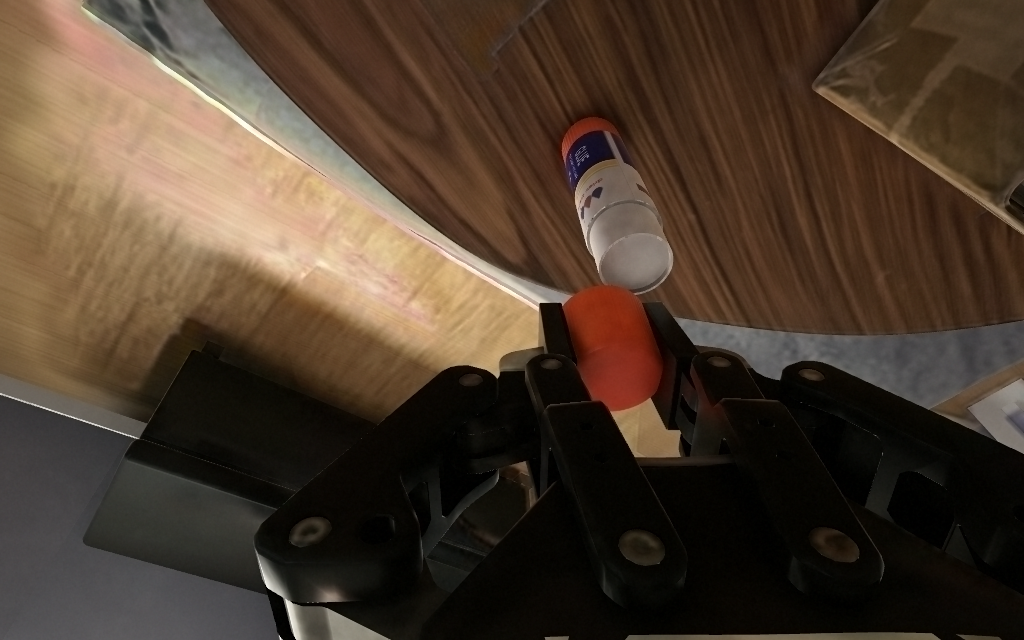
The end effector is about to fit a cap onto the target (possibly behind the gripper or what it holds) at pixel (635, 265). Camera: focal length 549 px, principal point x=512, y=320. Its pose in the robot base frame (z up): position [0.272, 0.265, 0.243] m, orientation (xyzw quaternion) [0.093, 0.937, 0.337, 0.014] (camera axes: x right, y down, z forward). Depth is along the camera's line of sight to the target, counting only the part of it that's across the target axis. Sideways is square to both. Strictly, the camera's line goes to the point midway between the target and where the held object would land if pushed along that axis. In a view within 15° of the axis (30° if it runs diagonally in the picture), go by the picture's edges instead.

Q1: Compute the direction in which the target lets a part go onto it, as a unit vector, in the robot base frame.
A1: [0.00, 0.00, -1.00]
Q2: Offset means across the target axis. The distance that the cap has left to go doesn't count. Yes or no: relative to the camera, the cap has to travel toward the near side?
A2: Yes
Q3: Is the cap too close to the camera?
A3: No.
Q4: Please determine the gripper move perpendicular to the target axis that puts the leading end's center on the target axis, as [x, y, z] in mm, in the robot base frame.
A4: [-14.7, -5.8, 0.0]
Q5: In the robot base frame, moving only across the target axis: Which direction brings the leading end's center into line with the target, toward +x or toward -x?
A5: -x
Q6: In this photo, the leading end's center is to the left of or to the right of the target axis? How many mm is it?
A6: 15.5 mm left
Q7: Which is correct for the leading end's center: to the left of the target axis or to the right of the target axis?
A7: left
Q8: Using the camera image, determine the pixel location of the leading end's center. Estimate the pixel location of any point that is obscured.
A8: x=600, y=320
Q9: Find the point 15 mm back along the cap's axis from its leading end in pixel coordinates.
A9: x=609, y=354
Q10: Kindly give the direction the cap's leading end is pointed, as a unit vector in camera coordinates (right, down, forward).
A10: [-0.05, -0.63, 0.78]
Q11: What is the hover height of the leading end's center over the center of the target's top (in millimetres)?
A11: 17.0
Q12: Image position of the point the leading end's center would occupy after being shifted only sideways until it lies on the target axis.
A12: x=648, y=297
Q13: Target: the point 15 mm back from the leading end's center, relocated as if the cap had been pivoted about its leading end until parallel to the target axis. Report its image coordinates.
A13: x=608, y=354
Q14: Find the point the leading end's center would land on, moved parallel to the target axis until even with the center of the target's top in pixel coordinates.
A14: x=591, y=287
